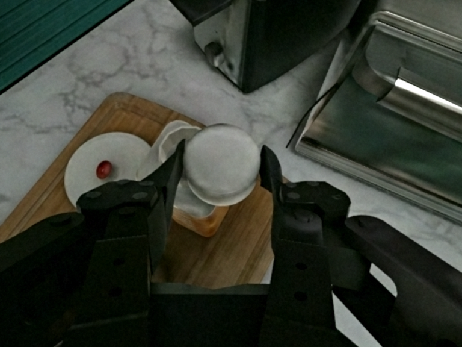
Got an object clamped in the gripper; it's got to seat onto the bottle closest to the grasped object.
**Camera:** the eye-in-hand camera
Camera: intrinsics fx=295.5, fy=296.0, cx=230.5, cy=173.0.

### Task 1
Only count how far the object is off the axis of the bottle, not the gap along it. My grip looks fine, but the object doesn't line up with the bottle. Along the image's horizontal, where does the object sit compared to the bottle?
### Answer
To the right of it.
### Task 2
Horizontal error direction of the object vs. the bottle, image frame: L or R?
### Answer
R
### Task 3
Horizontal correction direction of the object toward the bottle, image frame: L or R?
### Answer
L
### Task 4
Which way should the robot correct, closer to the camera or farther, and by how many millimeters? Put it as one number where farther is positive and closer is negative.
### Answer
+16.0 mm
